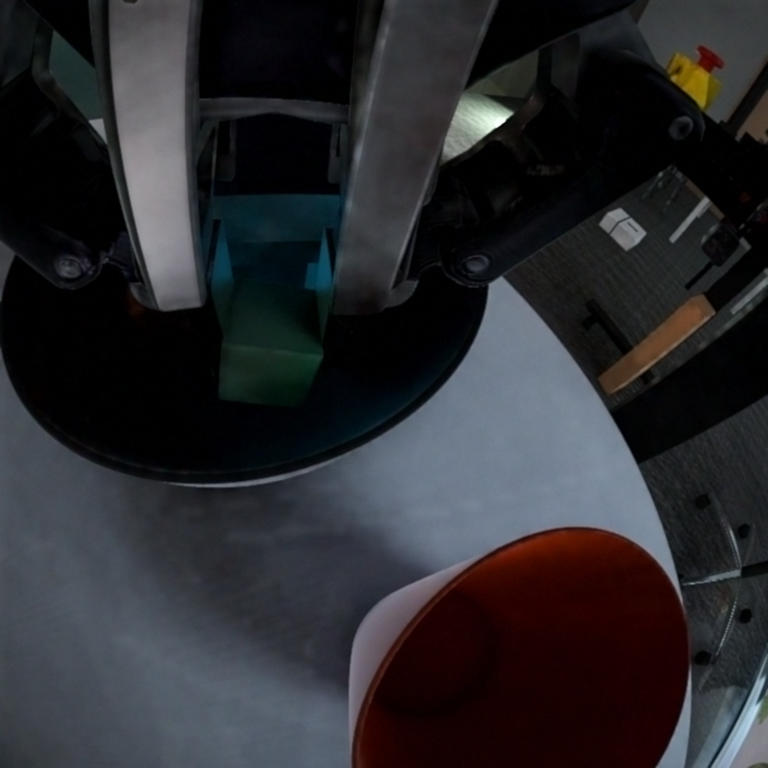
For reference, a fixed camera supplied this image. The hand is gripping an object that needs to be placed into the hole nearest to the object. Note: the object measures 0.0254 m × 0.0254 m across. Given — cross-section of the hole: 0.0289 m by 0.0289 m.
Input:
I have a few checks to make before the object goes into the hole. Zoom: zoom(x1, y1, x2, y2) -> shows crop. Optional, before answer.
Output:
zoom(200, 230, 390, 420)
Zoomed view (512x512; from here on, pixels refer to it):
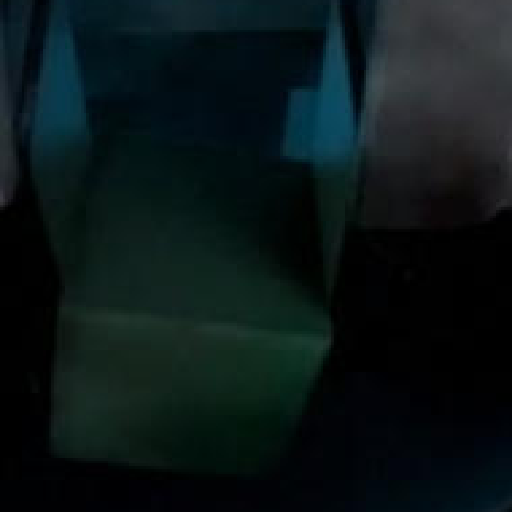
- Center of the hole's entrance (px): [184, 182]
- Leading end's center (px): [190, 221]
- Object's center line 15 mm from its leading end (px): [182, 324]
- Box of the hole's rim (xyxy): [50, 88, 324, 265]
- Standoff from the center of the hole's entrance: 5 mm
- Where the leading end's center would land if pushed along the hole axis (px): [187, 191]
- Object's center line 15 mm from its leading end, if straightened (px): [201, 332]

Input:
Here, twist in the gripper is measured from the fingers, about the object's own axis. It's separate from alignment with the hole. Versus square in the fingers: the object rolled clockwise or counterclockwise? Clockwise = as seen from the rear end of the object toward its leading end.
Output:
Clockwise

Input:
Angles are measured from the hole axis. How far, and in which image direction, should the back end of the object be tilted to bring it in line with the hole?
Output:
7° to the right

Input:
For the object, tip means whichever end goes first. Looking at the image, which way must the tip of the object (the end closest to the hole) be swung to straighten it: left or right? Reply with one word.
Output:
left

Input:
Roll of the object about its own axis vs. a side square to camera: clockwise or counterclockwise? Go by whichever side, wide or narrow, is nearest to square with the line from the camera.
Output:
Clockwise

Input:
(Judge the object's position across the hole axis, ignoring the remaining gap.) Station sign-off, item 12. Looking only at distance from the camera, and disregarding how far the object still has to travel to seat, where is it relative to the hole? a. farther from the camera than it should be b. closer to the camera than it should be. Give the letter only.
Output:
a

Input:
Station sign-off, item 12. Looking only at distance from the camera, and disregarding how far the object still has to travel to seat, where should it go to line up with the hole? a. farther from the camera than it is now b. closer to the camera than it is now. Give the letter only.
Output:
b

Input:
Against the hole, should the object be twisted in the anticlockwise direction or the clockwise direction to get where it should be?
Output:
anticlockwise

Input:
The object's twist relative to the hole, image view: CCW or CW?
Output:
CW

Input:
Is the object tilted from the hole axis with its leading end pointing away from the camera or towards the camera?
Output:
Away

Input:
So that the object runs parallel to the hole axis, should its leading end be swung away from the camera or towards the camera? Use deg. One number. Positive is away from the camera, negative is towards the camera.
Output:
-7
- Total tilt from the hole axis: 10°
